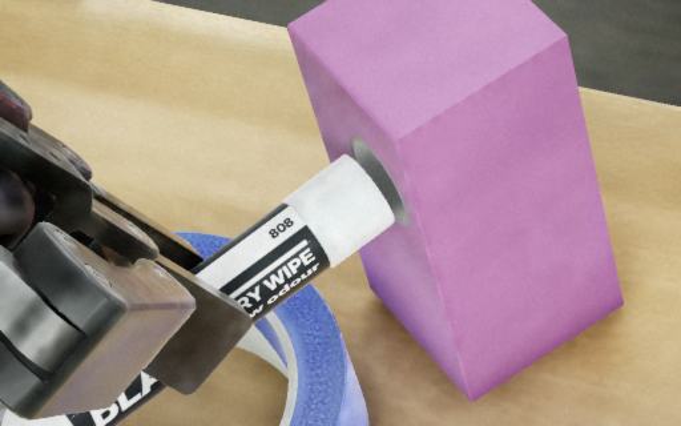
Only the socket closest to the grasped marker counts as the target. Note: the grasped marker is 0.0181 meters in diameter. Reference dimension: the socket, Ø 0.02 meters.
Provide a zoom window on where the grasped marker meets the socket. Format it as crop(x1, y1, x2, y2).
crop(100, 110, 400, 410)
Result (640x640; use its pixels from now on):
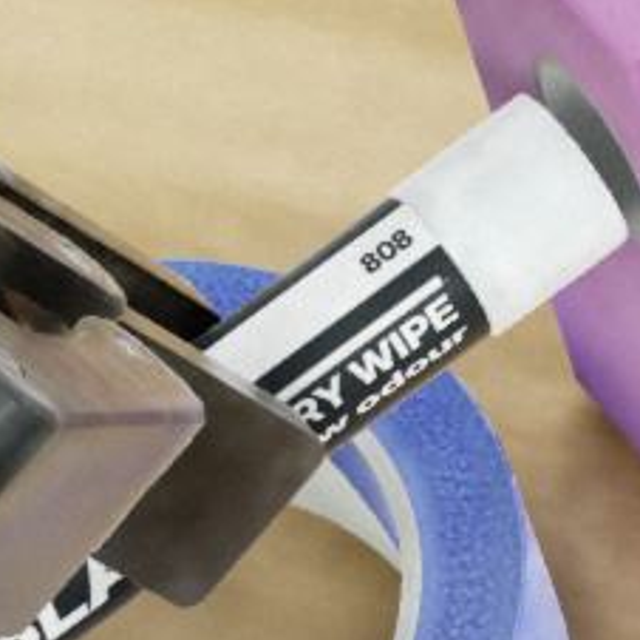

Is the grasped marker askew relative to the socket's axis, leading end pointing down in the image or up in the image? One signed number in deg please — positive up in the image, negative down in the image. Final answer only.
+5

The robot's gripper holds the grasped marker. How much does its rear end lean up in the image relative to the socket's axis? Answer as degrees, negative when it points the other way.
-5

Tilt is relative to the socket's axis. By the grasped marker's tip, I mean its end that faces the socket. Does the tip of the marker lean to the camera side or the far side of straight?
It leans to the camera side, by 3°.

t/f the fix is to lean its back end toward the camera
true
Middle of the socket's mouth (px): [595, 150]
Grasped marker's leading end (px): [574, 166]
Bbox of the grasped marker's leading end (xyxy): [520, 92, 629, 238]
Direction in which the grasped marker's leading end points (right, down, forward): [0.79, -0.59, 0.15]
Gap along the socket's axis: 2.6 mm
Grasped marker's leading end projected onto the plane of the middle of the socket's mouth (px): [596, 152]
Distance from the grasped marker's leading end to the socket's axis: 0.3 mm
